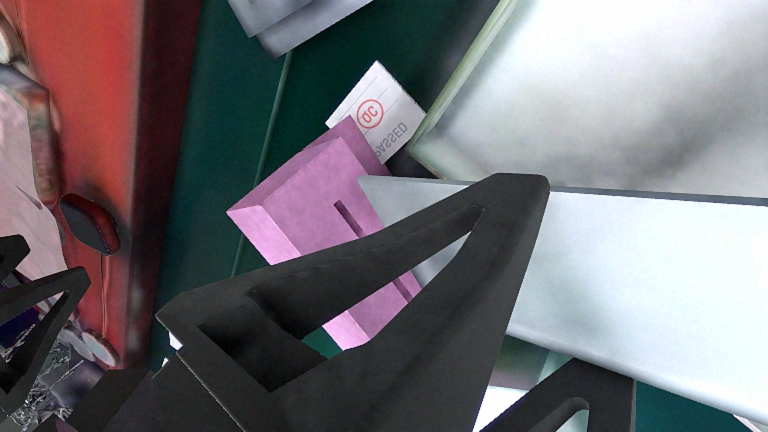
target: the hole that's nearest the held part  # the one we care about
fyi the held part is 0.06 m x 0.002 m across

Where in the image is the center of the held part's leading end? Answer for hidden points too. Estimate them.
(398, 246)
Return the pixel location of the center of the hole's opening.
(387, 268)
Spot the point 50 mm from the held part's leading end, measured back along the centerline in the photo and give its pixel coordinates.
(514, 272)
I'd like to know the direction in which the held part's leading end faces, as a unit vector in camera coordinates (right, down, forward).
[-0.60, -0.10, 0.80]
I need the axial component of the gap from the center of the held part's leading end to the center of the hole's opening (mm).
6.0 mm
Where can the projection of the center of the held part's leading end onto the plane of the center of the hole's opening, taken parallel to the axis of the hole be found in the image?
(389, 246)
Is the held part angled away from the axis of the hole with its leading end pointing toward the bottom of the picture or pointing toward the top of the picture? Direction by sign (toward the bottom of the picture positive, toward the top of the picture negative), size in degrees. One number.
-8
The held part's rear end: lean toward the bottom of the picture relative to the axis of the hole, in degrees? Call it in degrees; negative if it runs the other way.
+8
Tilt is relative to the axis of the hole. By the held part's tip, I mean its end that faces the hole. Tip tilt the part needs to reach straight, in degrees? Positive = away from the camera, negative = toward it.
+6°
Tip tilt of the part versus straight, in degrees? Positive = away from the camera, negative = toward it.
-6°
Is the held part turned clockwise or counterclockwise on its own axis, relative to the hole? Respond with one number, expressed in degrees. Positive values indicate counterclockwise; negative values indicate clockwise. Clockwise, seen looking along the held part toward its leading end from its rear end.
-1
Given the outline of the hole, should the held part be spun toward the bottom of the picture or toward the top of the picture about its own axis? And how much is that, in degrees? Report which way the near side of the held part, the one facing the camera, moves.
Down, 1°
